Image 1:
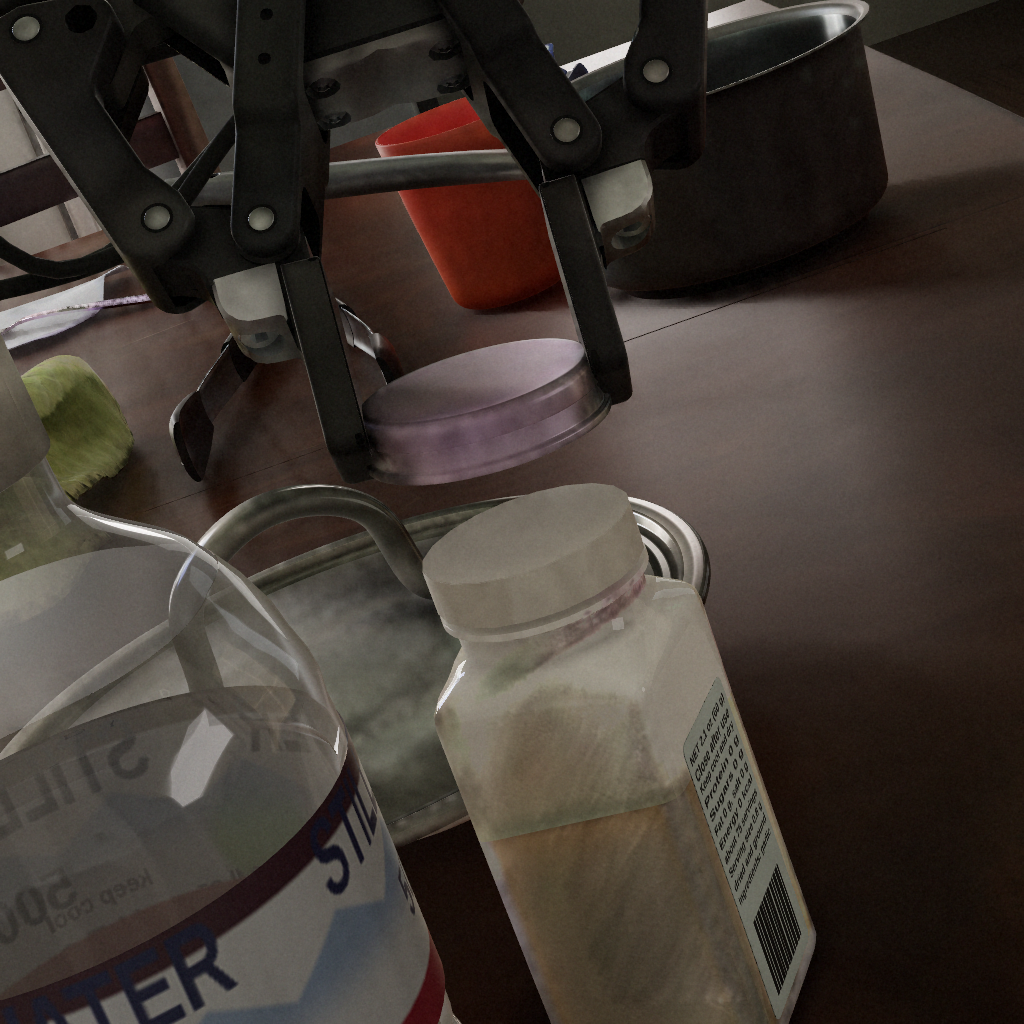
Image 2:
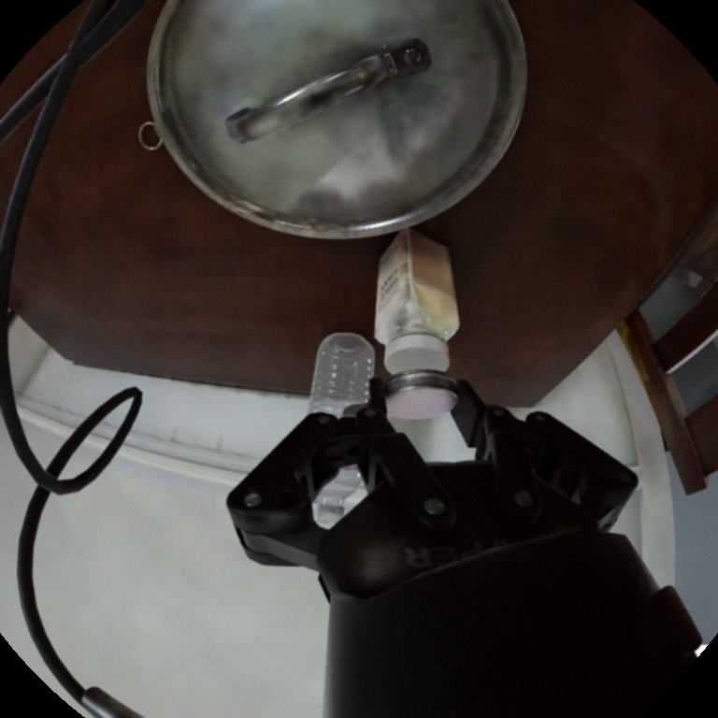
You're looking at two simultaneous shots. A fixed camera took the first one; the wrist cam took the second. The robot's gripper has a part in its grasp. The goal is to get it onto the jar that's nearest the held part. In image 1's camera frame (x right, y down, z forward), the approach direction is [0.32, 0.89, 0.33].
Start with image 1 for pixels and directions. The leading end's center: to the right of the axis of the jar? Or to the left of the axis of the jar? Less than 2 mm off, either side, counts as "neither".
neither

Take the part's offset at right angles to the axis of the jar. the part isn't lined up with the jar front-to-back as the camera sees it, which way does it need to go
forward, toward the camera

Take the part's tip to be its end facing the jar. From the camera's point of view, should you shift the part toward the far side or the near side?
The near side

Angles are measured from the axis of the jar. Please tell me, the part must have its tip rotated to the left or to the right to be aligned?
To the right.

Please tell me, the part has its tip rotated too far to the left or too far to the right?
Too far to the left.

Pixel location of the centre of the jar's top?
(524, 531)

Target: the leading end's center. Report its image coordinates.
(489, 436)

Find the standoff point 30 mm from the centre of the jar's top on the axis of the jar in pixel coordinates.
(469, 377)

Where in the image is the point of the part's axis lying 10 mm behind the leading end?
(473, 384)

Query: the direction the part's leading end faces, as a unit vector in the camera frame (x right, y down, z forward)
[0.27, 0.91, 0.32]

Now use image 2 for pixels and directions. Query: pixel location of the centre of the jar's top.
(417, 365)

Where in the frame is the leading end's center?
(418, 388)

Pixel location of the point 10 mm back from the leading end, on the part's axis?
(419, 404)

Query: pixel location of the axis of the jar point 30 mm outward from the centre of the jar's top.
(417, 412)

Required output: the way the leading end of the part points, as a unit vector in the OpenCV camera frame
[0.03, -0.85, 0.52]

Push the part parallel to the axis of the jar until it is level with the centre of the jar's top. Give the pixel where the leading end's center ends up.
(417, 361)

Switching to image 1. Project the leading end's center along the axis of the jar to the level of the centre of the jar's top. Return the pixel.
(521, 524)
